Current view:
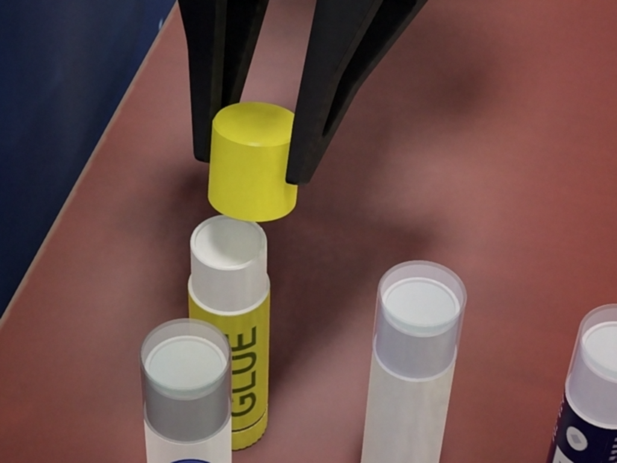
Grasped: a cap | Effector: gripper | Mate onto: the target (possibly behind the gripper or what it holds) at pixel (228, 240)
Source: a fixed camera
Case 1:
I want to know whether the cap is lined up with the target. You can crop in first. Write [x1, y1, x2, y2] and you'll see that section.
[130, 90, 400, 360]
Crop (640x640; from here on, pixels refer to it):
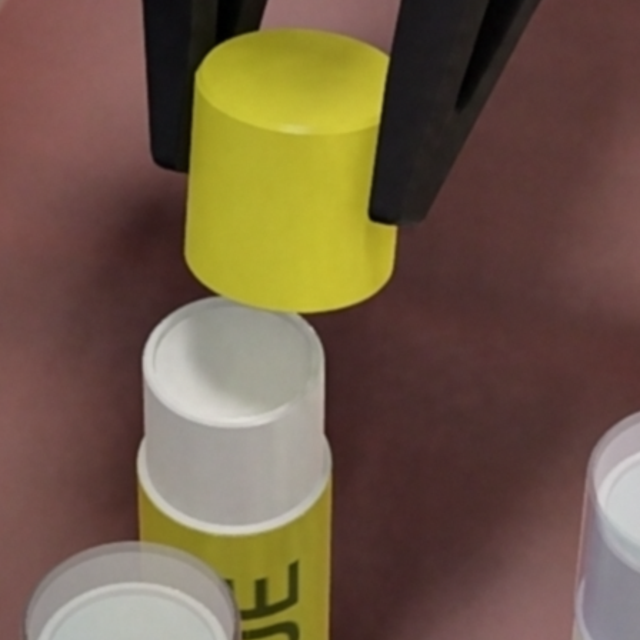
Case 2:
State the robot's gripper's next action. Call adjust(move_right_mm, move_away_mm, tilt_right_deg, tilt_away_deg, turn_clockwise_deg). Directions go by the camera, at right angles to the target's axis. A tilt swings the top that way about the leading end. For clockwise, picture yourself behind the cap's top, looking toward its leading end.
adjust(-6.7, -0.1, -3, -14, 0)
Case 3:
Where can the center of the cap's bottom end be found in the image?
(288, 257)
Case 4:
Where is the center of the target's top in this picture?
(233, 357)
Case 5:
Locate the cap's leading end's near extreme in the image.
(291, 313)
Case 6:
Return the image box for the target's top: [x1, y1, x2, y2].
[142, 293, 324, 425]
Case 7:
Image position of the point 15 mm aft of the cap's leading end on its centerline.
(297, 149)
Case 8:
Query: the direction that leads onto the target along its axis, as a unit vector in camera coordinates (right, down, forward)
[-0.03, 0.69, 0.72]
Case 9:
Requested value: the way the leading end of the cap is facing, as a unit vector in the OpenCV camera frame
[-0.09, 0.84, 0.53]
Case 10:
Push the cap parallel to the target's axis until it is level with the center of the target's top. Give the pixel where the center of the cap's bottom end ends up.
(287, 357)
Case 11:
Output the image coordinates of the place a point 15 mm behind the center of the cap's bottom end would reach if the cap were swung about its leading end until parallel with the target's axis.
(289, 167)
